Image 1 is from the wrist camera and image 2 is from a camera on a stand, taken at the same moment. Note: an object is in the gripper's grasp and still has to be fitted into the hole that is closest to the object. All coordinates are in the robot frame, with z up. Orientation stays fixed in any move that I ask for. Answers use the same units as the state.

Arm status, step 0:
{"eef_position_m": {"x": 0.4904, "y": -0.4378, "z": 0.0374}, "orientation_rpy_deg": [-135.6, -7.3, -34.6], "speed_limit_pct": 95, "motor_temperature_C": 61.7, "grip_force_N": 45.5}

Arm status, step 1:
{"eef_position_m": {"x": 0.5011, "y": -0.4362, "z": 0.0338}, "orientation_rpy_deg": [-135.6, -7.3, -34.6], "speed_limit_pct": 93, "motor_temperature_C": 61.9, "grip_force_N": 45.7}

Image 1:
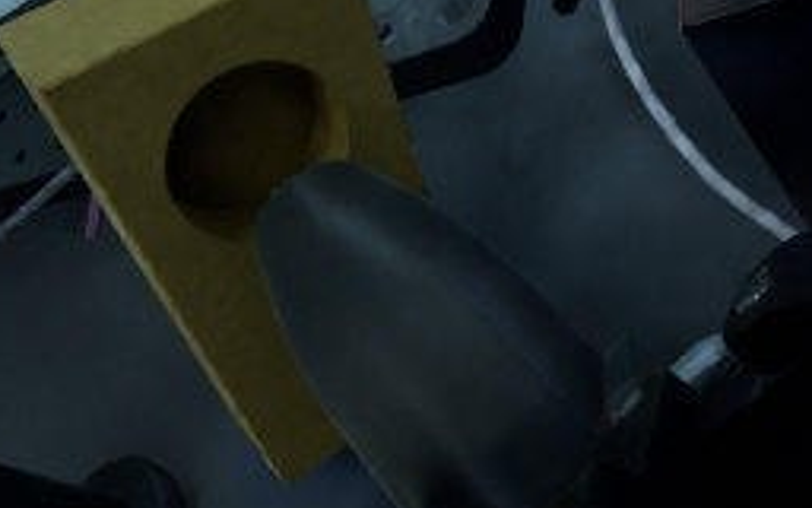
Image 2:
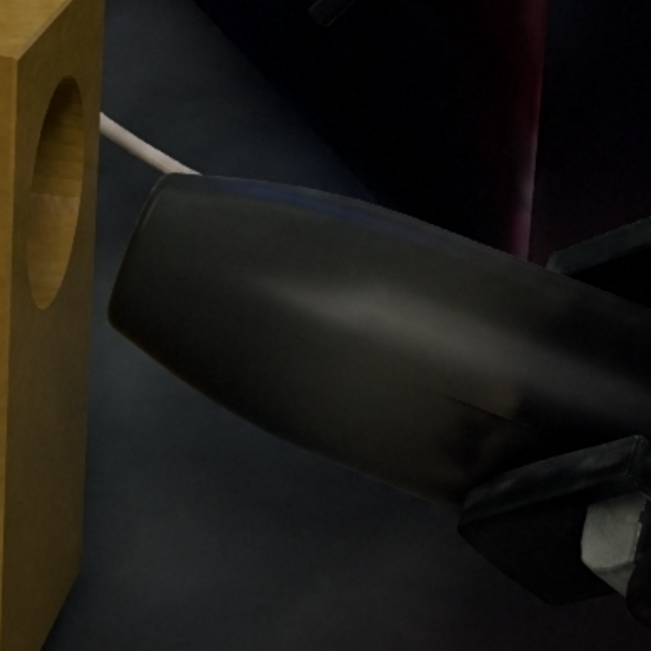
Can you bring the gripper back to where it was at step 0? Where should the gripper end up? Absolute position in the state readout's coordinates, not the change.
{"x": 0.4904, "y": -0.4378, "z": 0.0374}
